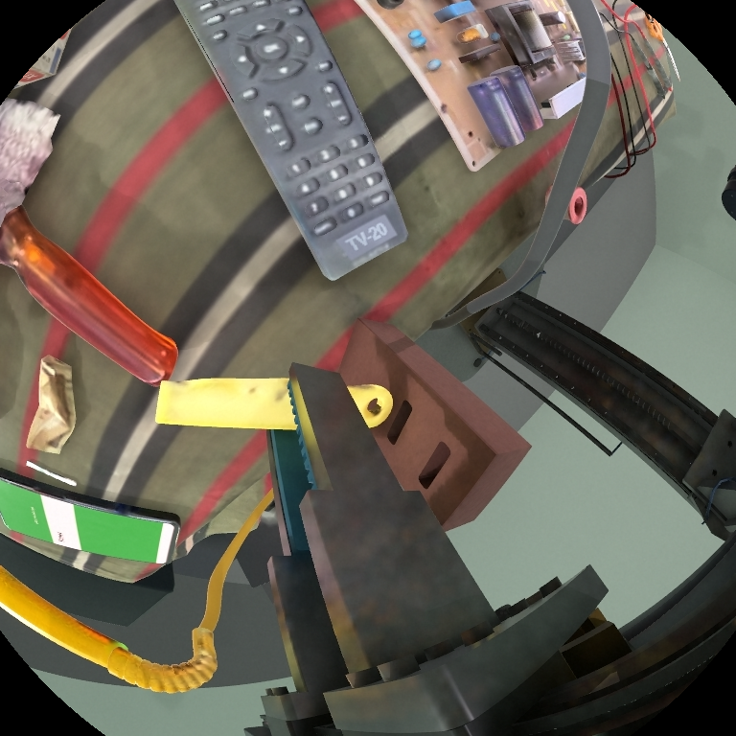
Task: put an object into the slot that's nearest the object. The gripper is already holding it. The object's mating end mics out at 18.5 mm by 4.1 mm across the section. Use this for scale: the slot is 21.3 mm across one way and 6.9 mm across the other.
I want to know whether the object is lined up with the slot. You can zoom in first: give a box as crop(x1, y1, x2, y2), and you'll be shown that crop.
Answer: crop(230, 330, 440, 540)
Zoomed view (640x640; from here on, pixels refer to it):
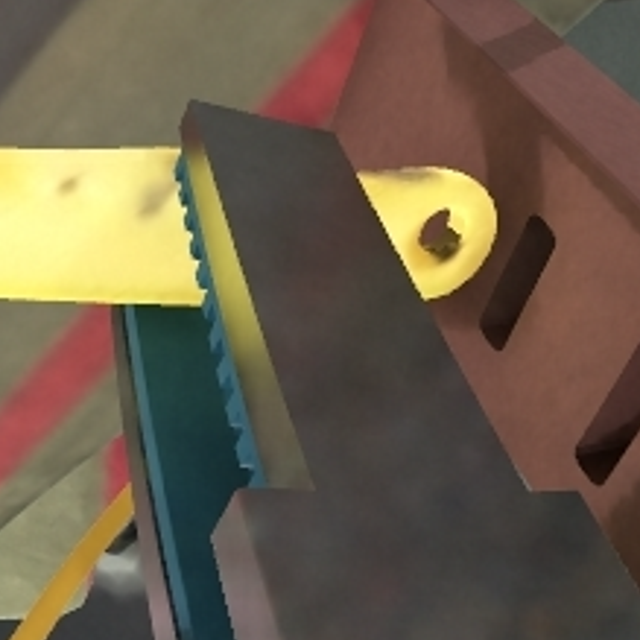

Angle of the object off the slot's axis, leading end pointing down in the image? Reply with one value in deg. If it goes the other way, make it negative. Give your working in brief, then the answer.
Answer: Leading end at (487,237)
50 mm back along its center line: (142,231)
If it were straight, that would be at (129,226)
The difference has a component of 5.8 px down in the image
At about 9.08 px/mm, that's 5.8 / 9.08 = 0.6 mm
Its tail end leans asin(0.6 / 50) = 1° that way, so its leading end points up in the image
So: -1

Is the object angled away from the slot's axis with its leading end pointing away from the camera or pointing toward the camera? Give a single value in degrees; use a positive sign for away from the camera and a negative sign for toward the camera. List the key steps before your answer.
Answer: Leading end at (487,237)
50 mm back along its center line: (142,231)
If it were straight, that would be at (129,226)
The difference has a component of 11.4 px toward the camera
At about 2.5 px/mm, that's 11.4 / 2.5 = 4.6 mm
Its tail end leans asin(4.6 / 50) = 5° that way, so its leading end points away from the camera
So: 5

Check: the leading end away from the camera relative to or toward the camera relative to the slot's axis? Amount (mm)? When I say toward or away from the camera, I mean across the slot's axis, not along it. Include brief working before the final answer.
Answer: Leading end at (487,237), slot at (516,284)
Gap along the axis ≈ 4.9 mm
Pushed straight in, it lands at (514,237)
Its miss has a component of 1.0 px away from the camera
Scale that way ≈ 4.48 px/mm
Offset = 1.0 / 4.48 = 0.2 mm
So: 0.2 mm away

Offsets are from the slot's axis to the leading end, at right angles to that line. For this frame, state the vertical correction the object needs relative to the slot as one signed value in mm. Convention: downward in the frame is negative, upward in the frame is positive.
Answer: -6.6 mm

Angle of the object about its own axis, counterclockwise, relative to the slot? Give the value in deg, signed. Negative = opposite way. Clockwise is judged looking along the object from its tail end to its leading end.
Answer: 9

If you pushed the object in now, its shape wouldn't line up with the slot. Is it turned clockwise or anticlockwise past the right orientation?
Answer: It's turned anticlockwise past it.

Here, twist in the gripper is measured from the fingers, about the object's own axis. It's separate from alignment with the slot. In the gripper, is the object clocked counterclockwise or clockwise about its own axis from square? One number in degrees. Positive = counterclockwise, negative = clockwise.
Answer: 13
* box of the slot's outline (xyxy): [479, 215, 555, 350]
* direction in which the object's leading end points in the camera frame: [0.78, 0.08, 0.62]
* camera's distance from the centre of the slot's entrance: 13.4 cm
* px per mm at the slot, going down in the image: 7.1
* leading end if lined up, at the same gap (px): (488,285)
